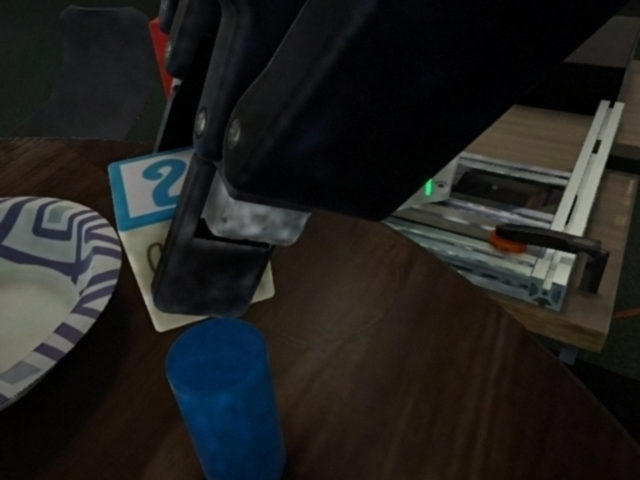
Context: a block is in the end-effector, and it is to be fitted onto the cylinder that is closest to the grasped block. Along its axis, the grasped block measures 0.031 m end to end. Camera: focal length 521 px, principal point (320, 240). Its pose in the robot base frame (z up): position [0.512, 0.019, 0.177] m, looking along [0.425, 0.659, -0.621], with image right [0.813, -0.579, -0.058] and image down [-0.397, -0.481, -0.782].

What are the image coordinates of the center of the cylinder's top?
(215, 353)

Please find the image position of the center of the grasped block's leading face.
(205, 277)

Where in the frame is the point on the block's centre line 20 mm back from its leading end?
(188, 216)

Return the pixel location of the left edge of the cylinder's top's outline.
(164, 369)

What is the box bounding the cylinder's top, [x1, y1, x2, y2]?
[165, 316, 265, 396]

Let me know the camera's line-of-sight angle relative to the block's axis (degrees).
49

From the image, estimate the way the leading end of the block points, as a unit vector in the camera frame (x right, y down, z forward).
[0.07, 0.78, 0.63]

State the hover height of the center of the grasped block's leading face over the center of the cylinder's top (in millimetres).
26

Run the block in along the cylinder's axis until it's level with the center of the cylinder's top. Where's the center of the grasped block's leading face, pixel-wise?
(222, 342)

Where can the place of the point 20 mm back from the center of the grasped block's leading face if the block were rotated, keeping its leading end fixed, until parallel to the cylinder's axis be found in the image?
(189, 216)

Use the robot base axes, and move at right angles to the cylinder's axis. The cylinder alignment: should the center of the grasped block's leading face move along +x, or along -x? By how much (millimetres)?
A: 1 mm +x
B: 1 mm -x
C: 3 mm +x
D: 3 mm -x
D

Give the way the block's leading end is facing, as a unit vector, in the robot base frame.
[0.01, 0.00, -1.00]

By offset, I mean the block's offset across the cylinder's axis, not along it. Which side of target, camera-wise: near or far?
Far.

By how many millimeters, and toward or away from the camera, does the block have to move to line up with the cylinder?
3 mm toward the camera.

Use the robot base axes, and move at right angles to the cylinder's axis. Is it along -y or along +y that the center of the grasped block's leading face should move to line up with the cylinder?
-y

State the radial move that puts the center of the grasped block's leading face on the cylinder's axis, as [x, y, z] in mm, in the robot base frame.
[-3.4, -2.5, 0.0]

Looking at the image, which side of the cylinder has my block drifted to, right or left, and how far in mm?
Right, 3 mm

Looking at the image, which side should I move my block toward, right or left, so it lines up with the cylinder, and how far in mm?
Left, 3 mm
